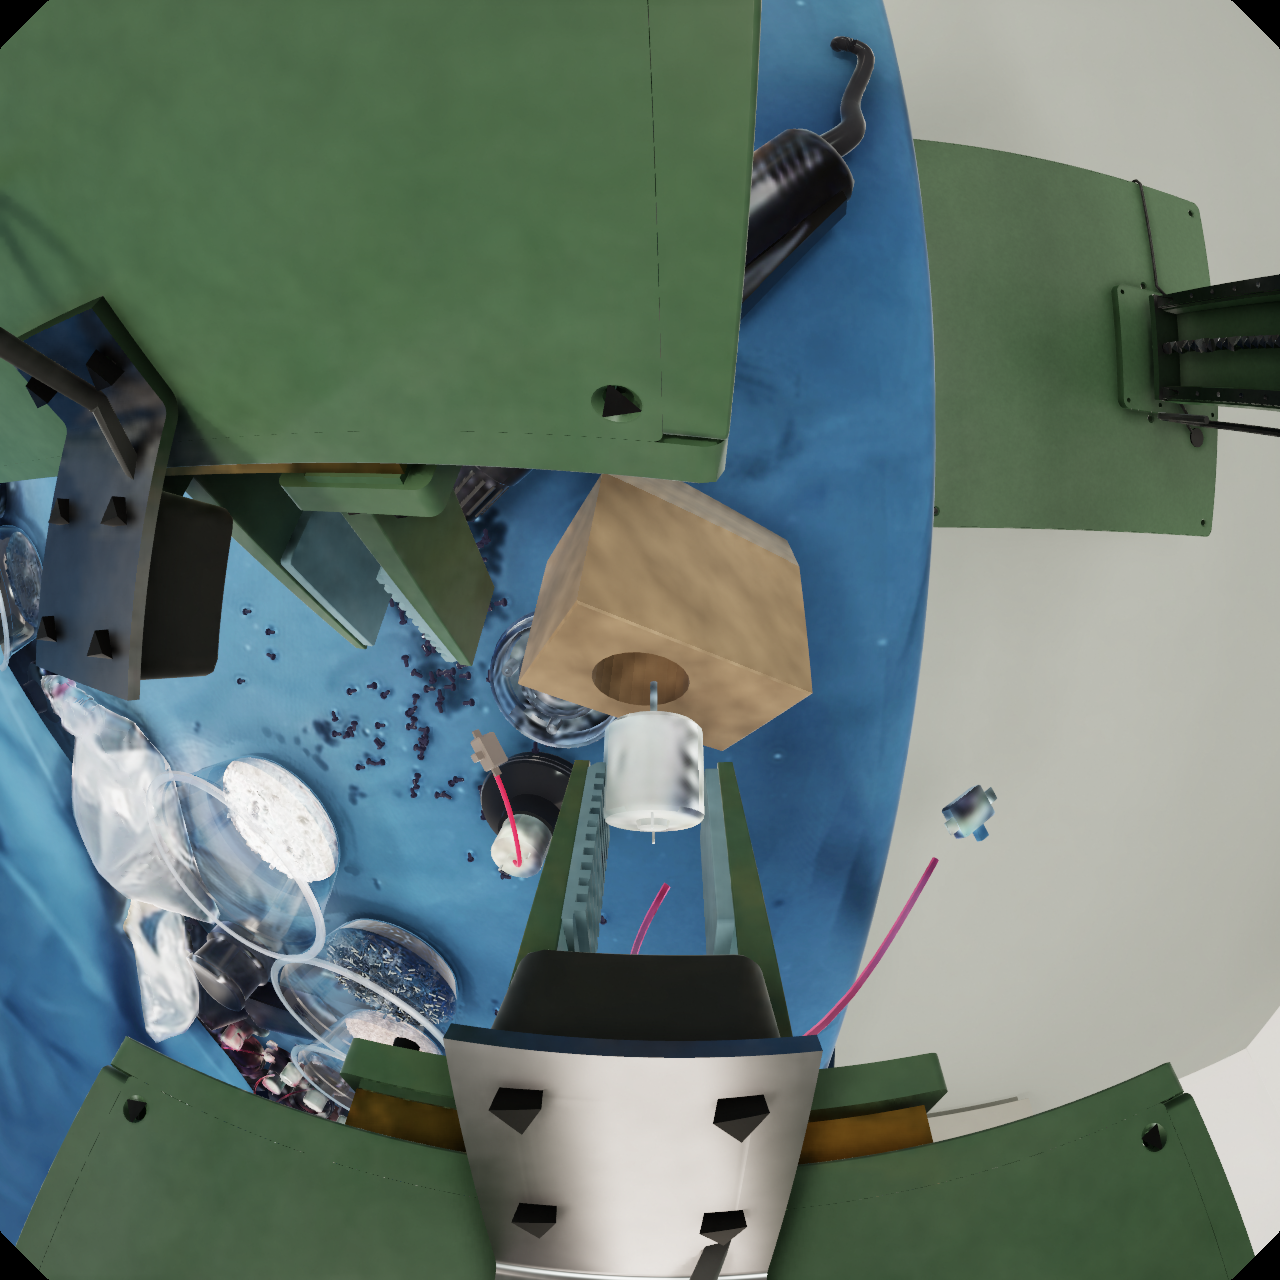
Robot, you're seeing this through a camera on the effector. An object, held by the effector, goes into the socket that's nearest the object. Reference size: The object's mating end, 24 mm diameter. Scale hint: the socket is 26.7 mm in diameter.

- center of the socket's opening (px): (640,680)
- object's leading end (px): (653,682)
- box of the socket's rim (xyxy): [591, 652, 689, 705]
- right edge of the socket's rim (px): (689,685)
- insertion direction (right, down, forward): [0.08, -0.80, 0.59]
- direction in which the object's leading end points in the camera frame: [0.02, -0.86, 0.51]
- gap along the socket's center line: 5.5 mm
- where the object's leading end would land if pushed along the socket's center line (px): (655,665)
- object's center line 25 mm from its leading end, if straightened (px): (646,772)
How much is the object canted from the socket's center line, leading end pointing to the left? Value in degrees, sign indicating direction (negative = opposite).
+4
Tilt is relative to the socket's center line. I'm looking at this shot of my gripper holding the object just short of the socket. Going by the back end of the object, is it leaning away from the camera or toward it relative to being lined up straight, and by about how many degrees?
Away from the camera, 6°
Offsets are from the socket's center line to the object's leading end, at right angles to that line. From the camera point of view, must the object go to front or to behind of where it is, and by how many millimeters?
To behind, 8.2 mm
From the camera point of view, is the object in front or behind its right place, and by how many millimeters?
In front, 8.2 mm
